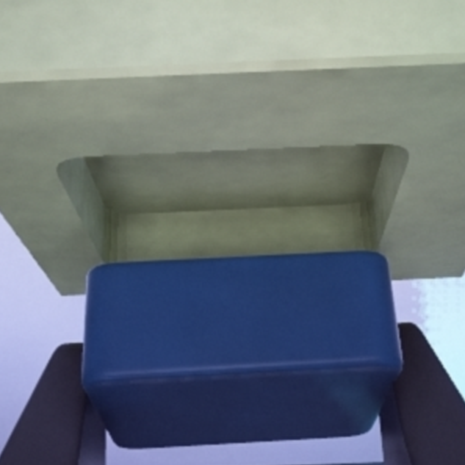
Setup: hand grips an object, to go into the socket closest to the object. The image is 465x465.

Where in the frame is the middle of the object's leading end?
[239, 307]

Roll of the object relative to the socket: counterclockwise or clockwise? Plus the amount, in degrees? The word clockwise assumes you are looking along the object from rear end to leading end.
1° clockwise

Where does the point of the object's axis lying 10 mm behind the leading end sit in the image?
[243, 394]

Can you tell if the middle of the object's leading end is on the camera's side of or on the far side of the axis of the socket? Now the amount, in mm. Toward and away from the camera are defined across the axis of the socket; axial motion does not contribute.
12.1 mm to the far side

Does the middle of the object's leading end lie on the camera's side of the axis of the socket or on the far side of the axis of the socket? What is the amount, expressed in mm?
12.1 mm to the far side

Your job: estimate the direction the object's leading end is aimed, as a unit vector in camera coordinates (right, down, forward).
[-0.06, -0.84, 0.54]

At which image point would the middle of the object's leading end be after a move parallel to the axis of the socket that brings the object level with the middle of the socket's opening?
[237, 251]

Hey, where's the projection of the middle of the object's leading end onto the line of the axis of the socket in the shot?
[239, 277]

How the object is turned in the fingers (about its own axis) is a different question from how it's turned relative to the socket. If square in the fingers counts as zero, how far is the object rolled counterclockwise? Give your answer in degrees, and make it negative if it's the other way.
-1

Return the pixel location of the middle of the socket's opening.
[237, 215]

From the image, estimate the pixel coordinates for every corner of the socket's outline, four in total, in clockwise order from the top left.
[48, 158], [414, 142], [375, 256], [106, 269]

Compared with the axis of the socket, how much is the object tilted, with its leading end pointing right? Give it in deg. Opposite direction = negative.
-1

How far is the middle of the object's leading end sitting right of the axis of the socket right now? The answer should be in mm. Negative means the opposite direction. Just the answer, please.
-0.2

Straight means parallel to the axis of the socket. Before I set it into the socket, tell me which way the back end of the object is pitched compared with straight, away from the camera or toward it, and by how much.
Toward the camera by 5°

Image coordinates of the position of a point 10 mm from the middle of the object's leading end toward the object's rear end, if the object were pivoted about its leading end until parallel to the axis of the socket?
[242, 395]

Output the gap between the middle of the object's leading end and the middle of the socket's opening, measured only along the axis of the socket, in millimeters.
7.0
